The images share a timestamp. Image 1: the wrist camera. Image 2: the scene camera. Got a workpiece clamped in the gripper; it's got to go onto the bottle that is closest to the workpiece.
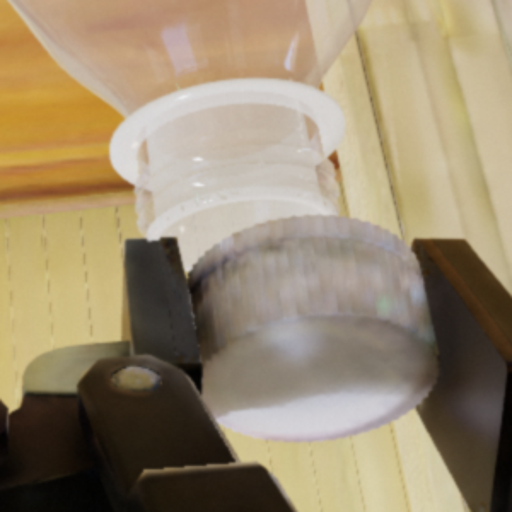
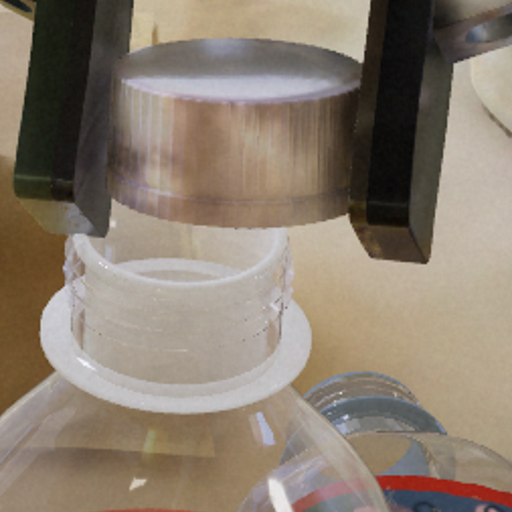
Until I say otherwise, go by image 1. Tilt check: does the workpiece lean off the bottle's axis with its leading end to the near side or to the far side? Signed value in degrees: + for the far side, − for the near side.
15

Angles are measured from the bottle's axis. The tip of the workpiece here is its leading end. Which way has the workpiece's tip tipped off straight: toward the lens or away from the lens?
Away from the lens, by 15°.

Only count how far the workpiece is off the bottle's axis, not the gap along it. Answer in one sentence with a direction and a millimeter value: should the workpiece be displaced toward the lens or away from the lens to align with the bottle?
It should be displaced 2.2 mm toward the lens.

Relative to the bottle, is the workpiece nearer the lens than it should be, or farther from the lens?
Farther

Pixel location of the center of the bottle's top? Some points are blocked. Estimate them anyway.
(242, 237)

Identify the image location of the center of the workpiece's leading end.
(300, 285)

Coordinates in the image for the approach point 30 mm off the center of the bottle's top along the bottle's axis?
(278, 467)

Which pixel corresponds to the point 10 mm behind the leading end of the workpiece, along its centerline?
(311, 352)

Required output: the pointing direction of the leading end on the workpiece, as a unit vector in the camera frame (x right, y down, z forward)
[-0.01, -0.73, 0.69]

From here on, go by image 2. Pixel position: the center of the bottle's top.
(180, 231)

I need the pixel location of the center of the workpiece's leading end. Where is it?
(237, 191)

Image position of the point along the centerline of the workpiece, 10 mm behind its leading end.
(240, 107)

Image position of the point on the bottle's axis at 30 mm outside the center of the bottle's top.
(190, 4)

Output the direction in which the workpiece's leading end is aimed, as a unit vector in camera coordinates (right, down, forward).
[-0.02, 0.95, 0.30]

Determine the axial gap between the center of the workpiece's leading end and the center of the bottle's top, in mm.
7.0 mm

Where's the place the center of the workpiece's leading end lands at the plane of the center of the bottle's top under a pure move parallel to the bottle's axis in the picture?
(235, 242)

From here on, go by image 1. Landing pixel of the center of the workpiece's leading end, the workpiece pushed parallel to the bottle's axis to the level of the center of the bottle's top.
(291, 236)
